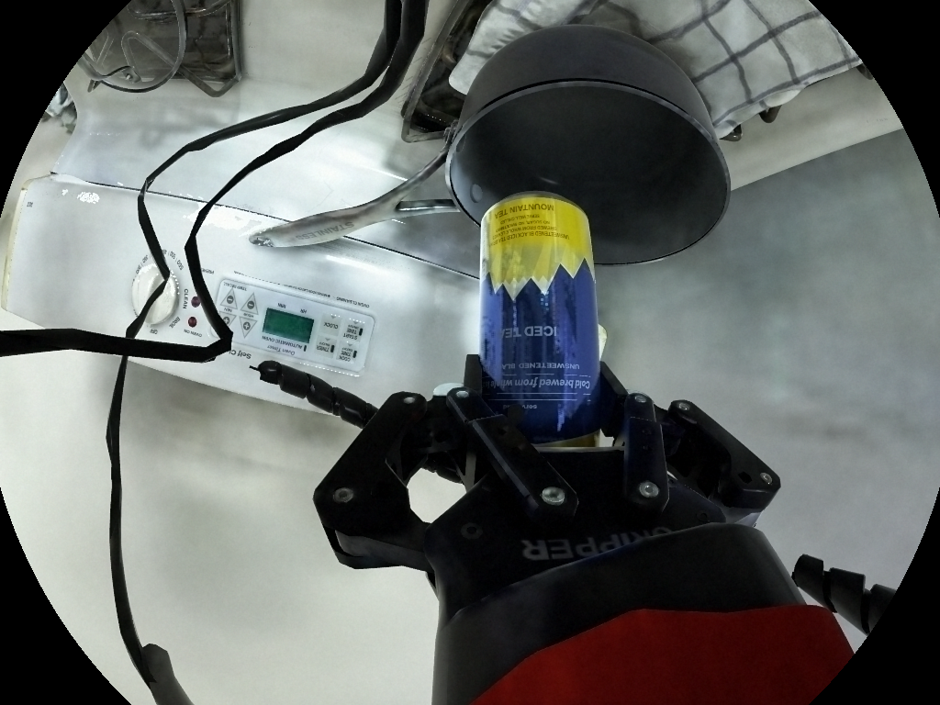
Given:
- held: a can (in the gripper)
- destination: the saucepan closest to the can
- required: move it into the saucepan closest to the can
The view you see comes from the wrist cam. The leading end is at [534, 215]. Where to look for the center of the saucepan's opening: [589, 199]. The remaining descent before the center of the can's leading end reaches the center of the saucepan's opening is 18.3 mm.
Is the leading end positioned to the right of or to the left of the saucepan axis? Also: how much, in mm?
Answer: left, 30.4 mm

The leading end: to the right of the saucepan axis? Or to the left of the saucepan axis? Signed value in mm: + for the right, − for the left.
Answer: -30.4

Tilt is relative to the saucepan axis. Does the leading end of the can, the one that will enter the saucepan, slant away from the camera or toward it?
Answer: toward

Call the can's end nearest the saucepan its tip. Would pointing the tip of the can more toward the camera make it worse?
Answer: Yes

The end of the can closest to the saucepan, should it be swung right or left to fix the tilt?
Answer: It should be swung right.

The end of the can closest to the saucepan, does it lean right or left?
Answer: It leans left.

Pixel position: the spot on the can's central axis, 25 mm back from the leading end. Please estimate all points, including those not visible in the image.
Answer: [536, 256]

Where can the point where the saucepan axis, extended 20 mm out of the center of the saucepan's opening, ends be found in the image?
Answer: [589, 228]

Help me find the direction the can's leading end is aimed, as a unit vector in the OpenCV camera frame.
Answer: [0.03, -0.98, 0.18]

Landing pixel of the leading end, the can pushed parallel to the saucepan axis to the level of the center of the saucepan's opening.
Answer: [536, 190]
